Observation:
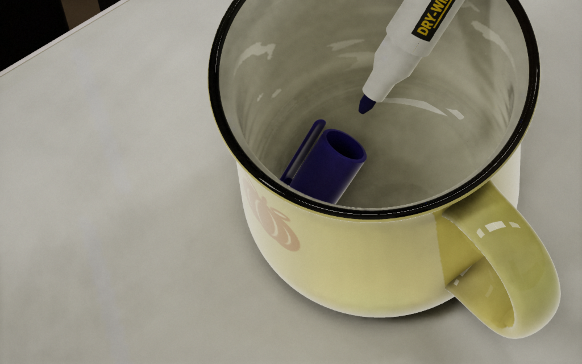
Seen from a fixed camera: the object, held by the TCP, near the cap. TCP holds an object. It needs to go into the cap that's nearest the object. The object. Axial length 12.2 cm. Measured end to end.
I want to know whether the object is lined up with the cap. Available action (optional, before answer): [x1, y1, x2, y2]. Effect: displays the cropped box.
[240, 30, 410, 200]
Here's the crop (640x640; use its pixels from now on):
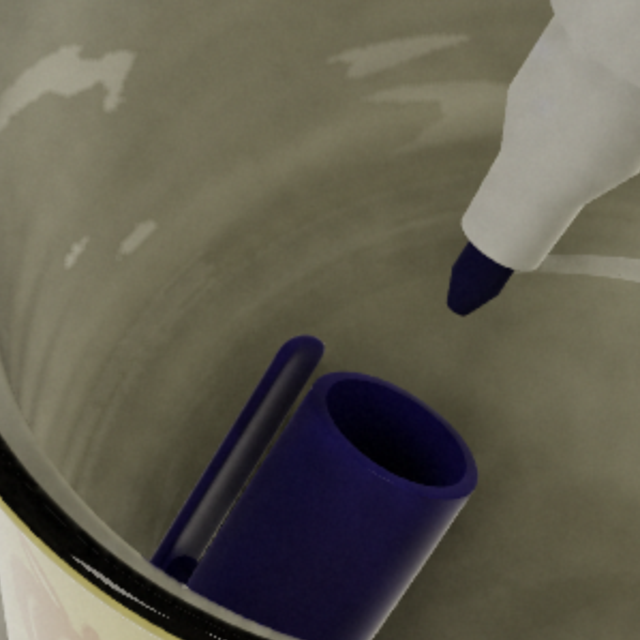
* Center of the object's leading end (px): (454, 312)
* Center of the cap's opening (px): (396, 433)
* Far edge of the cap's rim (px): (416, 402)
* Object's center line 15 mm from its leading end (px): (547, 170)
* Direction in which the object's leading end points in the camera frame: [-0.48, 0.74, 0.47]
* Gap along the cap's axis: 13.1 mm
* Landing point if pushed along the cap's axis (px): (374, 433)
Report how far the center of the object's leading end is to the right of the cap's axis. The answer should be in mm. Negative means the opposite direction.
-1.5
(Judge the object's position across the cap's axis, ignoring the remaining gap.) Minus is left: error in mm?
-1.5 mm
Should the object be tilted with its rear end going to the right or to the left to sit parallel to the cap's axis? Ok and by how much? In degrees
0 degrees
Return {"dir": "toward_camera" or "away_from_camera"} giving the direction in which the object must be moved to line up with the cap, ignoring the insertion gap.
{"dir": "away_from_camera"}
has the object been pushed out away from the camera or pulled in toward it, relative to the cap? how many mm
pulled in toward the camera, 2.2 mm
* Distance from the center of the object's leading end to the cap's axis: 2.7 mm
